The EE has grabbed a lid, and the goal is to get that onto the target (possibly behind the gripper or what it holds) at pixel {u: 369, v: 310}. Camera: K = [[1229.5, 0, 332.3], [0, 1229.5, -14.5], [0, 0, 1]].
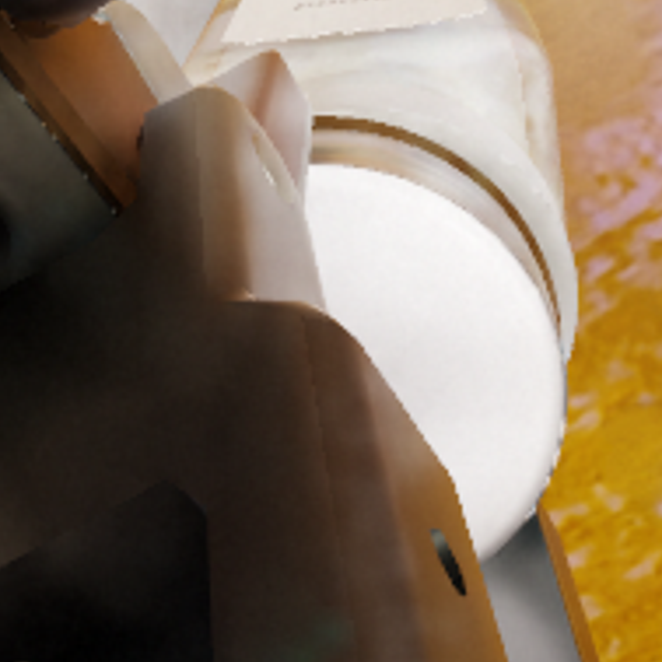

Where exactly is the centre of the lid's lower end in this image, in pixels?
[328, 337]

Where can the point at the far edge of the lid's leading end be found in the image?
[313, 548]

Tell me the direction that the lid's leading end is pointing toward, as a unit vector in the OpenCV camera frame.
[0.04, -0.15, 0.99]

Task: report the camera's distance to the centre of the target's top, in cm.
12.3 cm

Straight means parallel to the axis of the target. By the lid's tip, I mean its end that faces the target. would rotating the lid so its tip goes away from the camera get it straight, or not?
no

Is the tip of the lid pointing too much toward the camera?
No

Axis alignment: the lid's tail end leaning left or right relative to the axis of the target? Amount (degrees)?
0 deg

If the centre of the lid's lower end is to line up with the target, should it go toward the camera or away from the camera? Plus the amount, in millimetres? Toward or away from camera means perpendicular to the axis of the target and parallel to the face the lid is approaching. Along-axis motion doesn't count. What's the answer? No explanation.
toward, 1.9 mm

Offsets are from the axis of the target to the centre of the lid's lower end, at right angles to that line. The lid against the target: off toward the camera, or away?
away

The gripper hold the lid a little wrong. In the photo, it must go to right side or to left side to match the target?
Right side
